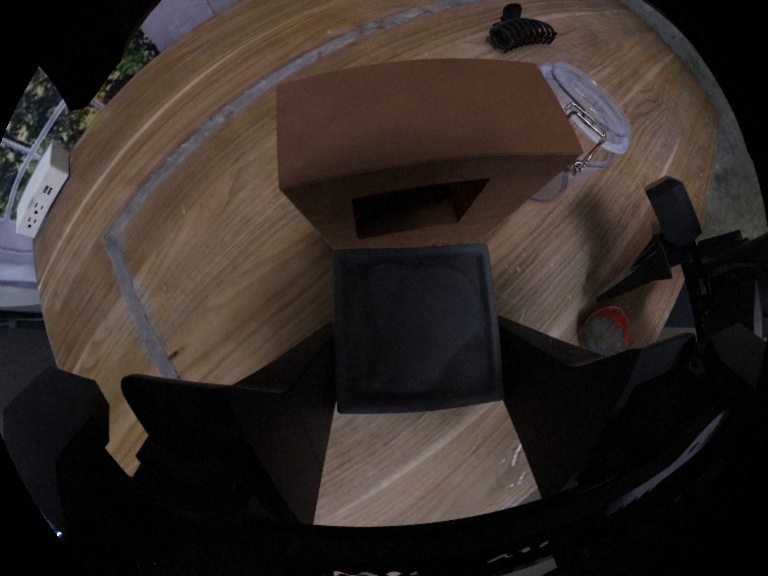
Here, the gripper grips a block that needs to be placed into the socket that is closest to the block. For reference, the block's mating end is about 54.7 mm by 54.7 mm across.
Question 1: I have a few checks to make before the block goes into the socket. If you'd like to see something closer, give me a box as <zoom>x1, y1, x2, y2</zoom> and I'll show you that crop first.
<zoom>230, 50, 610, 430</zoom>
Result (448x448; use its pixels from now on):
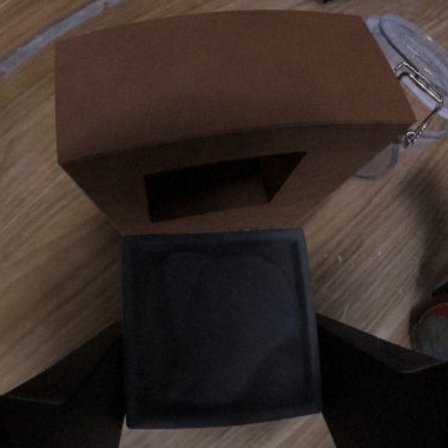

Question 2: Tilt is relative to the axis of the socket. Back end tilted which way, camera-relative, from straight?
Toward the camera.

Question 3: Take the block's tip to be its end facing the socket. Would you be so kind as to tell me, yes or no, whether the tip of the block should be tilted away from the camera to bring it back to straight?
No

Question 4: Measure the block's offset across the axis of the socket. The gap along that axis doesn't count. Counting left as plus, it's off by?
7.5 mm

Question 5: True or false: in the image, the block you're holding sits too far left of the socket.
True

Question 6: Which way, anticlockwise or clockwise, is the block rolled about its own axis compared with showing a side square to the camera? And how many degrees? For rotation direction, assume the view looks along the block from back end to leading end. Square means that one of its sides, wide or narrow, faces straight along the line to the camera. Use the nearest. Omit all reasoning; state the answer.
4.9° clockwise

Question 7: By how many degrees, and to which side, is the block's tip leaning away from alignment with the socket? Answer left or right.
6.3 degrees, right

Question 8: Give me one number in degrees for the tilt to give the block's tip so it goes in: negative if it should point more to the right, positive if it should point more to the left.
+6.3°

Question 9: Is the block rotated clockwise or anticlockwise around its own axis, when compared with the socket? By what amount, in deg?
1.4° clockwise

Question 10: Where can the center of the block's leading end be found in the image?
(209, 257)

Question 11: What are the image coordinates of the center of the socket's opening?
(216, 192)

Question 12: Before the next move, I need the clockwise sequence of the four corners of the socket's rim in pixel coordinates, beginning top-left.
(131, 177), (308, 150), (269, 203), (151, 223)

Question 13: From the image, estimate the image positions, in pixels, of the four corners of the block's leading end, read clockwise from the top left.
(120, 232), (304, 225), (265, 273), (144, 279)

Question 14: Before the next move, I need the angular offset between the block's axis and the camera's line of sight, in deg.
72.1

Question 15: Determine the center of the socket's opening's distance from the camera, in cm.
12.8 cm

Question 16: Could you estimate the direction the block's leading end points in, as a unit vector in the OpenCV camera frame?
[-0.05, -0.97, 0.25]

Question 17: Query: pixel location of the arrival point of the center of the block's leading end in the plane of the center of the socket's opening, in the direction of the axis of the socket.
(196, 195)

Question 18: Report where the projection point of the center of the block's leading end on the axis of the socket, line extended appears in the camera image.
(229, 253)
